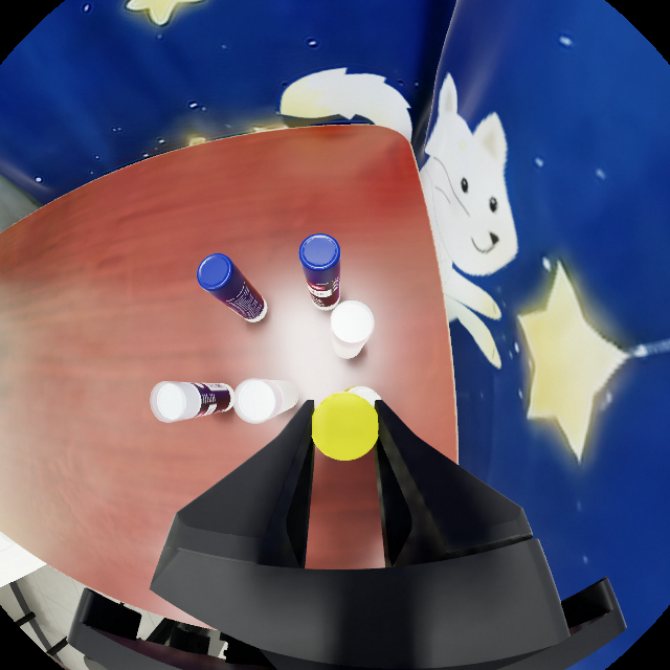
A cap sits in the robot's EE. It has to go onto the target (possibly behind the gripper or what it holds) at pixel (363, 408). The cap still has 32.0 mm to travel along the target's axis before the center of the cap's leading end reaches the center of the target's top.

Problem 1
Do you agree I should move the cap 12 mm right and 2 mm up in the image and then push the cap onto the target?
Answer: Yes. It's already straight, so go ahead.
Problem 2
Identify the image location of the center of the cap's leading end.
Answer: [343, 419]
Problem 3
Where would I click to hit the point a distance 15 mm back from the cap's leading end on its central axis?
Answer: [344, 424]
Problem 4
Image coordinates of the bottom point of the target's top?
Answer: [363, 429]
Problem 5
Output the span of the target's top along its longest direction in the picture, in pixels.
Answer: 41
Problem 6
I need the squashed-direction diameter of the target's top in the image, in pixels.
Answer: 39
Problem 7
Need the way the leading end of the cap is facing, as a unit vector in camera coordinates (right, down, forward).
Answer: [0.01, 0.17, 0.99]
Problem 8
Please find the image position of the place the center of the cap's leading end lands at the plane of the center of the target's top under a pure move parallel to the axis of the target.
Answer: [342, 412]
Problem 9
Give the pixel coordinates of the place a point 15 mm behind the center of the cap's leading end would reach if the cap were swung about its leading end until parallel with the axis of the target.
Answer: [344, 424]
